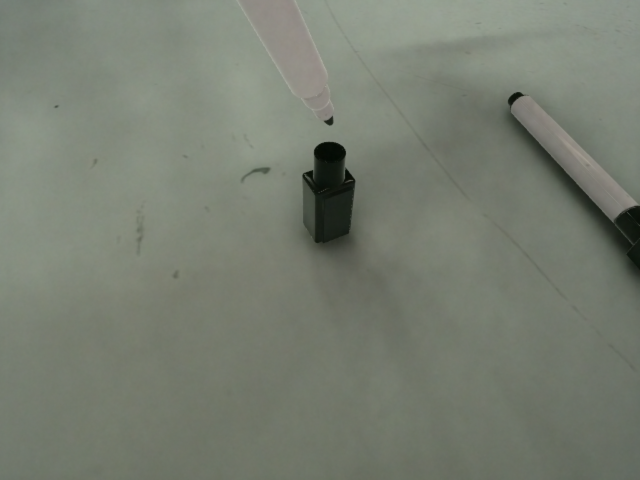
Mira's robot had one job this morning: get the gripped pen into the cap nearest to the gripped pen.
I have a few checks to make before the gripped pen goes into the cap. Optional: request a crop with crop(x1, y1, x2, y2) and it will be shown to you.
crop(270, 0, 460, 190)
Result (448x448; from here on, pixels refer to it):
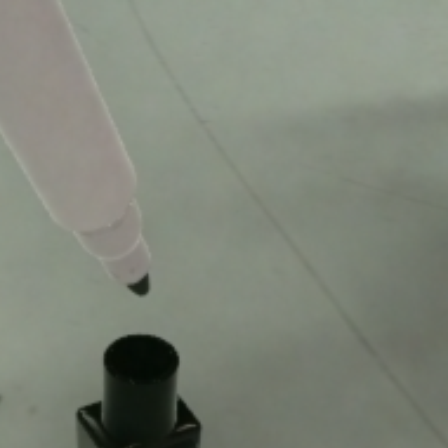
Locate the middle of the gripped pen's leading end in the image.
[142, 290]
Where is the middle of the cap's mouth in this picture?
[141, 358]
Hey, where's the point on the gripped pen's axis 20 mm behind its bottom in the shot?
[85, 180]
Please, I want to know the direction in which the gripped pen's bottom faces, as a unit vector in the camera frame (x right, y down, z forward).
[0.29, 0.28, 0.91]
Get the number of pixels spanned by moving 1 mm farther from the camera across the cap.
5.6
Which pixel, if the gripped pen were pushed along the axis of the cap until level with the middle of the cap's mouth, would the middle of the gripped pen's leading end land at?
[139, 358]
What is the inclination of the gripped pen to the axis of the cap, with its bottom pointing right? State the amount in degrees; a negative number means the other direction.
17
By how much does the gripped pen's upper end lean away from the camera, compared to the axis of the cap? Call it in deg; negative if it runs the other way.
-21
